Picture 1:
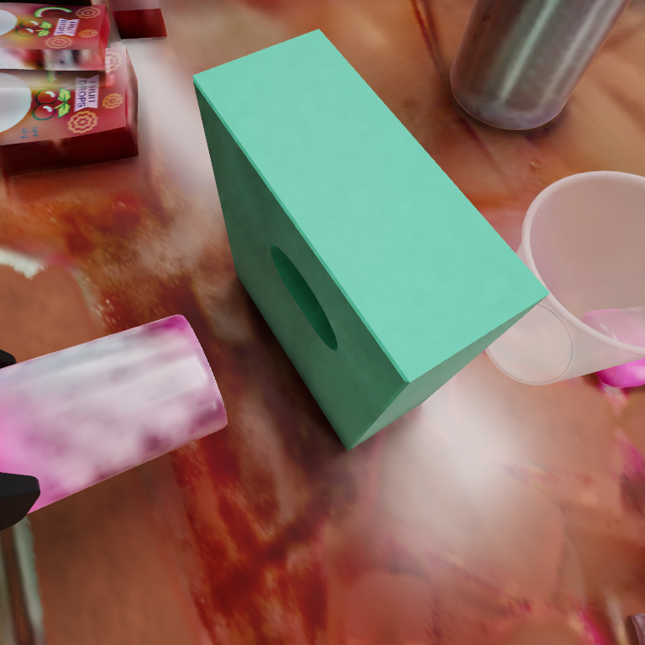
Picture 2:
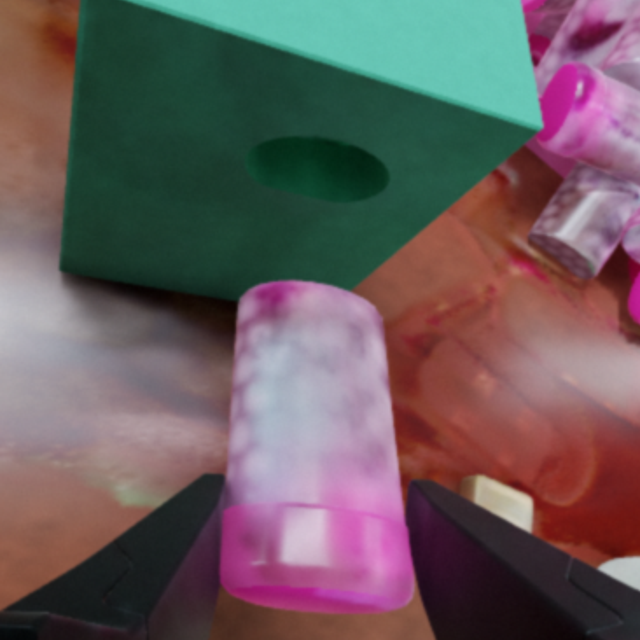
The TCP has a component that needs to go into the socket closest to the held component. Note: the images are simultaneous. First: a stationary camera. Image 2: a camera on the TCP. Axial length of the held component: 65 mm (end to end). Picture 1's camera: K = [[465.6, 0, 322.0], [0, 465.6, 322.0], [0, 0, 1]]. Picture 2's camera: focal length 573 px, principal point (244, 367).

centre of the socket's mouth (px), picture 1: (302, 295)
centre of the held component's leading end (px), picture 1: (204, 366)
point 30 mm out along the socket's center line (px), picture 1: (205, 347)
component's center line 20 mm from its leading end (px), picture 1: (130, 393)
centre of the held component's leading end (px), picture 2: (314, 309)
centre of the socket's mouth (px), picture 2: (320, 170)
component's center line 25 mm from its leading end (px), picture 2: (316, 404)
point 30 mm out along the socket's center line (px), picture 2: (322, 283)
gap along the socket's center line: 32.7 mm
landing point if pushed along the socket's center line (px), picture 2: (311, 190)
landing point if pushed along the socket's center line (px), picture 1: (304, 311)
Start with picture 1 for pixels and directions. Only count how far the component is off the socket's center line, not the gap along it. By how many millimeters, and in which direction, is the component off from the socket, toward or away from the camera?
6.8 mm away from the camera
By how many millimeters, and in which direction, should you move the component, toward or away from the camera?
6.8 mm toward the camera
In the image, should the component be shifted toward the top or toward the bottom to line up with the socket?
Toward the top
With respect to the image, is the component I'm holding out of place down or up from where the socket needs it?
down
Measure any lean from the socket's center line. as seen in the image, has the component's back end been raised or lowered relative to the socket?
it's been raised.
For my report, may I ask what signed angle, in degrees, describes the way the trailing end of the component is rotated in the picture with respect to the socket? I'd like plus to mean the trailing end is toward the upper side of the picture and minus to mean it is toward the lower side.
+9°
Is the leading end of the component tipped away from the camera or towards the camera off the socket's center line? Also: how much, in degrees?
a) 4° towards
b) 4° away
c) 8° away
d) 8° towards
c
